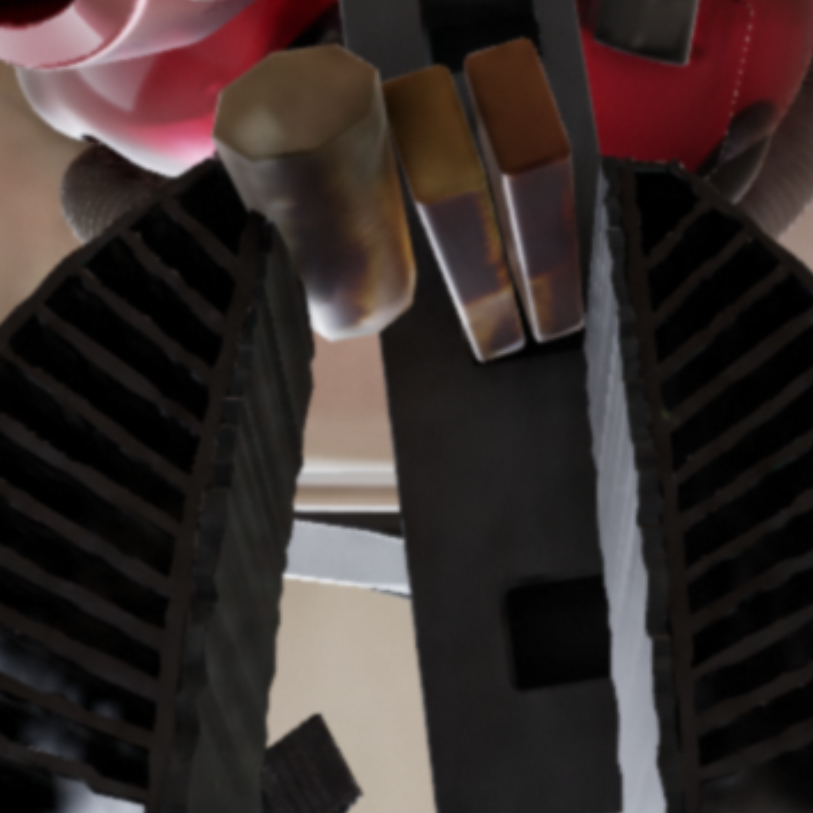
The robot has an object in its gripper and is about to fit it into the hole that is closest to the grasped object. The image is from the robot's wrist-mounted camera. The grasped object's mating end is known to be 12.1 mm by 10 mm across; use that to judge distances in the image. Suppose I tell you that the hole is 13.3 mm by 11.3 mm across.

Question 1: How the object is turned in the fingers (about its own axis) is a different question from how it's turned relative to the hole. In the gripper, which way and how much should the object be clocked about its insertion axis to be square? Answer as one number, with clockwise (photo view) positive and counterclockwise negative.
18°
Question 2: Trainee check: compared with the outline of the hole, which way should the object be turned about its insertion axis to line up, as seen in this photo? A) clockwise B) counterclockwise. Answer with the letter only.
A
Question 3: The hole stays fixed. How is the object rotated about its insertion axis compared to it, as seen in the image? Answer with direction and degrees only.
counterclockwise 10 degrees
